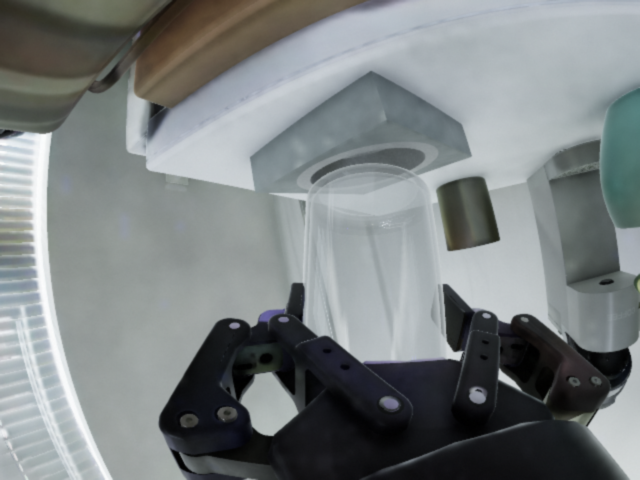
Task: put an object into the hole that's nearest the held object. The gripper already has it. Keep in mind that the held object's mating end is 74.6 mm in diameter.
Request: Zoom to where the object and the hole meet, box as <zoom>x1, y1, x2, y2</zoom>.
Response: <zoom>240, 50, 560, 370</zoom>
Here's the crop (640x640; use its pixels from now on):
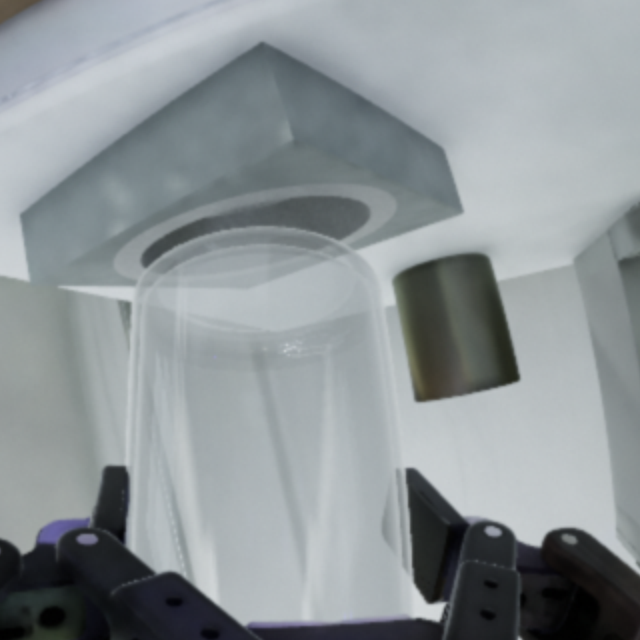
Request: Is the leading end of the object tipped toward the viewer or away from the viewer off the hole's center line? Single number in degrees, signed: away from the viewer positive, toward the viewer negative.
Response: 20
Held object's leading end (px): (256, 289)
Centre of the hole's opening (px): (256, 241)
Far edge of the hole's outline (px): (261, 265)
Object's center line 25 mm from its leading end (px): (260, 365)
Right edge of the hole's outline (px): (369, 217)
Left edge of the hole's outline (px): (143, 267)
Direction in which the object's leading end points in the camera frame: [0.02, -0.93, 0.36]
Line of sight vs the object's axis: 60°
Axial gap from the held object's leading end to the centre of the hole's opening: 17.2 mm
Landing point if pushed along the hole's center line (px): (243, 236)
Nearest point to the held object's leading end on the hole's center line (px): (268, 292)
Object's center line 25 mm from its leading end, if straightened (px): (273, 370)
